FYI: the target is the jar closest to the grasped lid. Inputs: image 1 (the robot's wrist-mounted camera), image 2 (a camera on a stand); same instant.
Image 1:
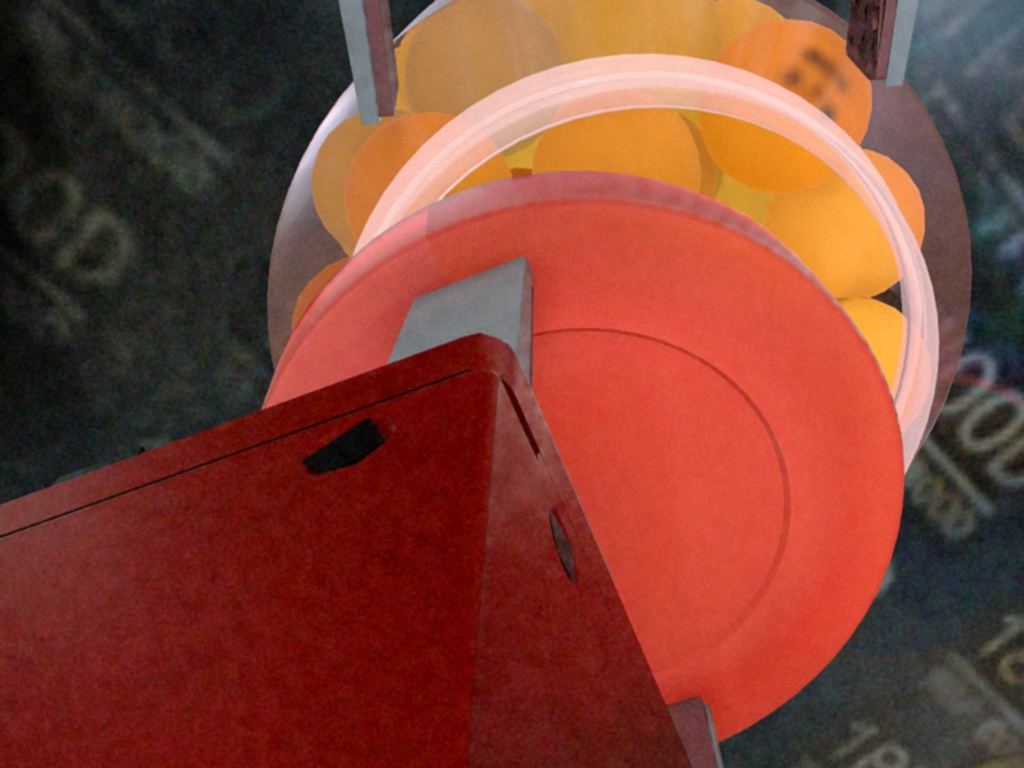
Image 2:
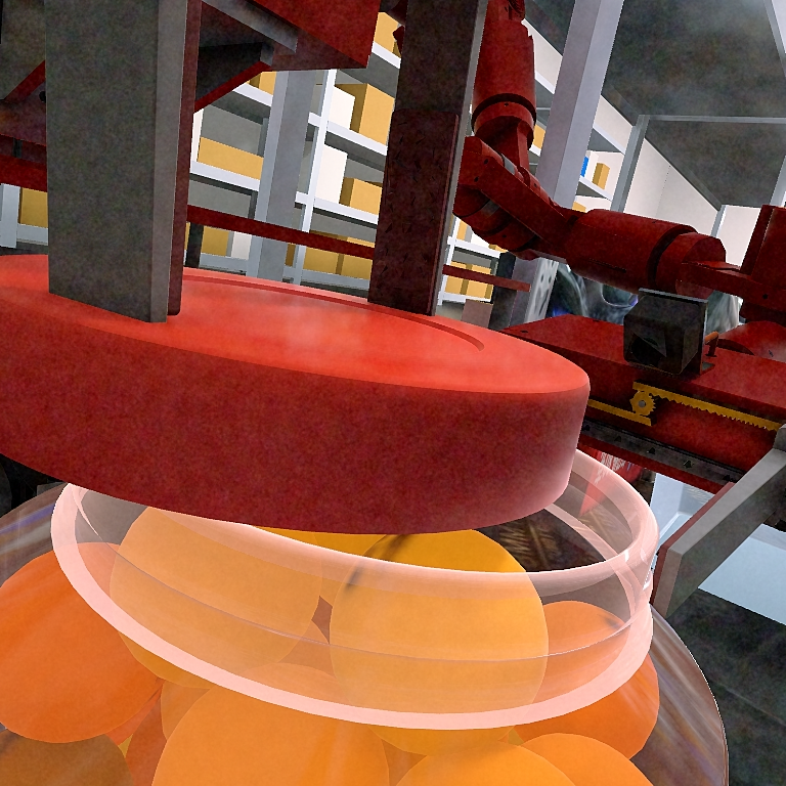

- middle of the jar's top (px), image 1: [643, 393]
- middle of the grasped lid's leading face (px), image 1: [568, 474]
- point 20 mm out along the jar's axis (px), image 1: [658, 435]
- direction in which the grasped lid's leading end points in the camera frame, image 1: [-0.03, -0.40, 0.92]
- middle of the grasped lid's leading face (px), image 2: [289, 399]
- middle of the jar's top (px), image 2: [381, 437]
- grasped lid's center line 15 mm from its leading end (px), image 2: [299, 335]
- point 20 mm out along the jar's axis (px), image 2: [399, 353]
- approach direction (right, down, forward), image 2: [-0.20, 0.96, 0.21]
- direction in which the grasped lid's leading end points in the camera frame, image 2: [-0.19, 0.96, 0.22]
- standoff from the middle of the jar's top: 4.4 mm
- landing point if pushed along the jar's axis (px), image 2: [286, 418]
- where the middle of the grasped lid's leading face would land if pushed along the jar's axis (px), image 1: [567, 465]
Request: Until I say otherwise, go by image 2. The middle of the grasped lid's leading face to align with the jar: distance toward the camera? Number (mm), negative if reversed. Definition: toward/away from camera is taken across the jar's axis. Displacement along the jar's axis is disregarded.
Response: +1.3
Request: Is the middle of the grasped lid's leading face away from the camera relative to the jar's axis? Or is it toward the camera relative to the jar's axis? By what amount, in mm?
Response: 1.3 mm away
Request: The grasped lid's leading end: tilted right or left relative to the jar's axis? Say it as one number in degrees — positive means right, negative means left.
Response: +1
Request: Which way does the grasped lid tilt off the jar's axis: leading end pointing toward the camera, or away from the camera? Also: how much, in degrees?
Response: 1 degree away
